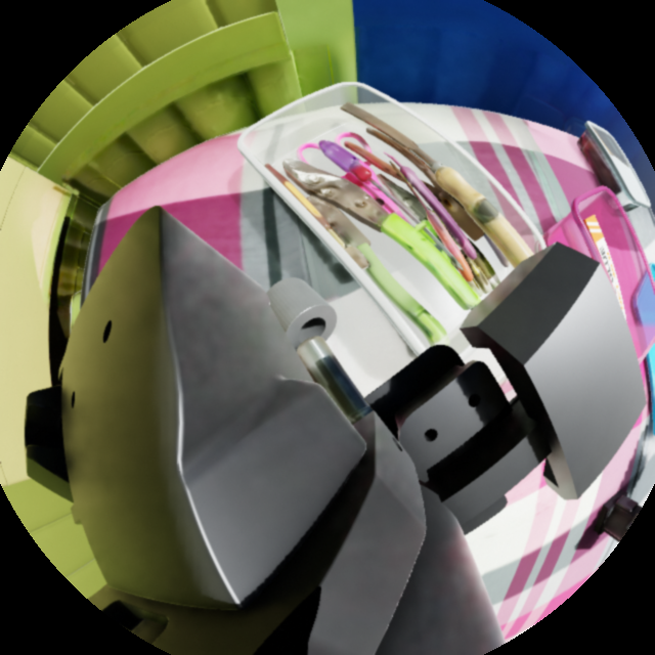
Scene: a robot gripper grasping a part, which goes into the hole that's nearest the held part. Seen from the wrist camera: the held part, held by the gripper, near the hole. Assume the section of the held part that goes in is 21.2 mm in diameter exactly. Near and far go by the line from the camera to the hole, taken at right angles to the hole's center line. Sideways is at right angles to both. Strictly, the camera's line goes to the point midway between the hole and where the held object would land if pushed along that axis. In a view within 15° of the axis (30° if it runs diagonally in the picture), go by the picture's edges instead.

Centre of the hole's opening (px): [312, 331]
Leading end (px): [309, 345]
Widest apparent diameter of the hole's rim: 33 px
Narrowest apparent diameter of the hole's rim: 20 px
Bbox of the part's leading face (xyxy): [296, 335, 323, 355]
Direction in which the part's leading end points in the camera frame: [-0.50, -0.71, 0.50]
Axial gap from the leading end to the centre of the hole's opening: 2.9 mm
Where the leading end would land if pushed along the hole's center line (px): [307, 342]
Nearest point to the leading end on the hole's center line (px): [314, 333]

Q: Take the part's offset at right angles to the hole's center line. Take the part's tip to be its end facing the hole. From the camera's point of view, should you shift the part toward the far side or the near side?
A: The near side

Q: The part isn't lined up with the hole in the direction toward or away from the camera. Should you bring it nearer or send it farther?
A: Nearer

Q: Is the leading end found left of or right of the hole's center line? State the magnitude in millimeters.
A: Left, 7.6 mm

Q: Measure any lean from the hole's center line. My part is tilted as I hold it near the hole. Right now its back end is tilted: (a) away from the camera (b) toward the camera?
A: a

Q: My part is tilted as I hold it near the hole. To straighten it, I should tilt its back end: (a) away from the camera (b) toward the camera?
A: b

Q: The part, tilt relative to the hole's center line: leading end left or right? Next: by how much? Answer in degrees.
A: Right, 7°
